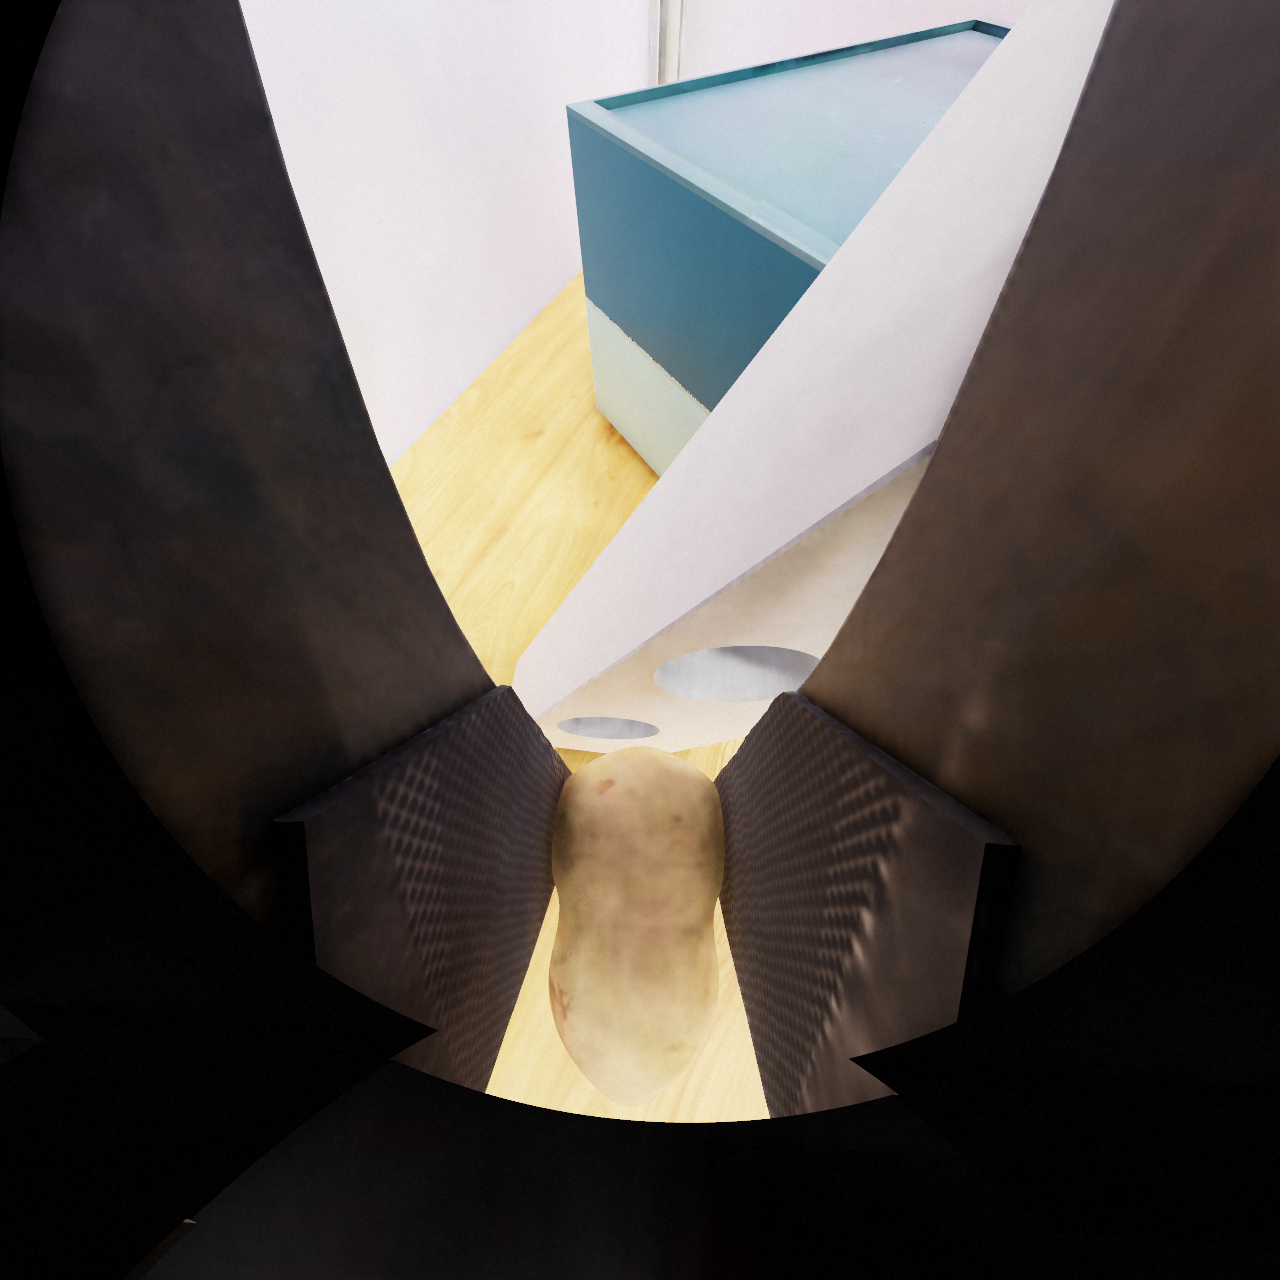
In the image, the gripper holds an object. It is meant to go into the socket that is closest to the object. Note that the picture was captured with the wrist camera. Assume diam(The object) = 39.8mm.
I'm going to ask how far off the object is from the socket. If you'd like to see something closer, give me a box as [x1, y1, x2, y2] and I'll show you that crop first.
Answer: [380, 470, 1100, 1190]
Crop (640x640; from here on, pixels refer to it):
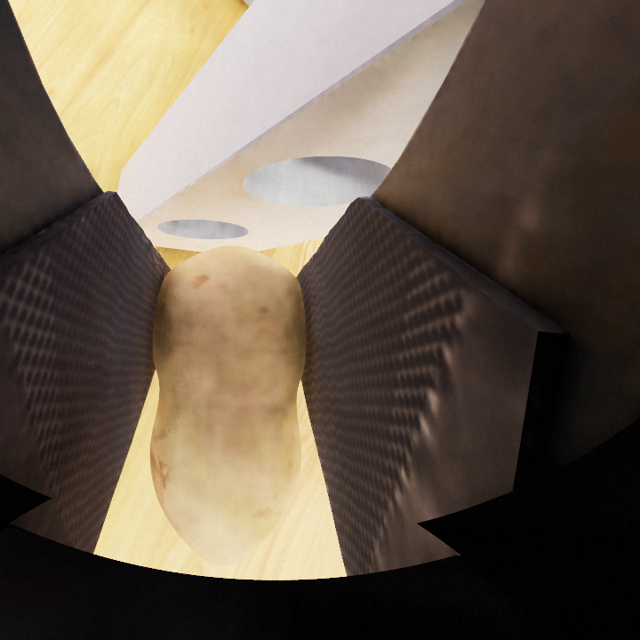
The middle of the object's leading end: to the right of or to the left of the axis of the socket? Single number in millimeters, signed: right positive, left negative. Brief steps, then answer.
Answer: Leading end at (233, 246), socket at (317, 186)
Gap along the axis ≈ 16.9 mm
Pushed straight in, it lands at (235, 185)
Its miss has a component of 81.2 px left
Scale that way ≈ 3.6 px/mm
Offset = 81.2 / 3.6 = 22.6 mm
Answer: -22.6
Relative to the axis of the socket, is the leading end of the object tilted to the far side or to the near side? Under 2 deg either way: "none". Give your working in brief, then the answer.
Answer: If it were straight, the object would be seen about 81° from end-on
It's seen about 80° from end-on
Its rear end leans 81 - 80 = 1° to the near side, so its leading end points to the far side
Answer: none
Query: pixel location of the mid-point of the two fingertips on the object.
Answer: (233, 266)
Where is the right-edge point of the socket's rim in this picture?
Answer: (394, 185)
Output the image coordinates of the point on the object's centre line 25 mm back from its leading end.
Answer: (229, 355)
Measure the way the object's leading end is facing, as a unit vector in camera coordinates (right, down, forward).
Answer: [0.04, -0.91, 0.42]
